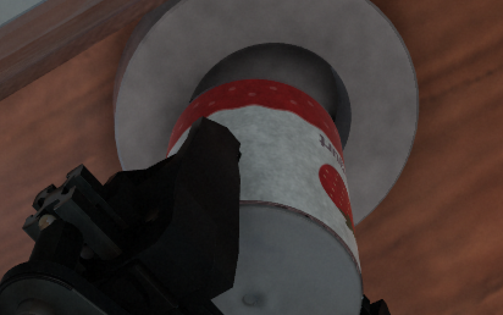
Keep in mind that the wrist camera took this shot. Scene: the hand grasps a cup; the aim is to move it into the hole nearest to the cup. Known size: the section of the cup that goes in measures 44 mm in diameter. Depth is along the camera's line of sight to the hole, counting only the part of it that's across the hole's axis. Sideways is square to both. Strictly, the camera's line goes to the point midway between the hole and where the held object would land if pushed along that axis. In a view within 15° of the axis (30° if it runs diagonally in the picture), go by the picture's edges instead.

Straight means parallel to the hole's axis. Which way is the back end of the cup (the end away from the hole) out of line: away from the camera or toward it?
Away from the camera
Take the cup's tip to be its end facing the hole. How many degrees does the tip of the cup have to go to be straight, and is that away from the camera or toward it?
2°, away from the camera
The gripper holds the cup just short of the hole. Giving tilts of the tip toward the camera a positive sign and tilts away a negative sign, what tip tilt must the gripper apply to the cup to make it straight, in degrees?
-2°
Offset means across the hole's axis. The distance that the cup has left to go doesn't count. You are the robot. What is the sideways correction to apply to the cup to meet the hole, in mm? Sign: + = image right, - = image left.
+6.7 mm
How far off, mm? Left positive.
6.7 mm
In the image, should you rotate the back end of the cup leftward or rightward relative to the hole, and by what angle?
Rightward, 12°
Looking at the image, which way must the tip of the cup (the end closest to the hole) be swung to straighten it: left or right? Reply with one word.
left
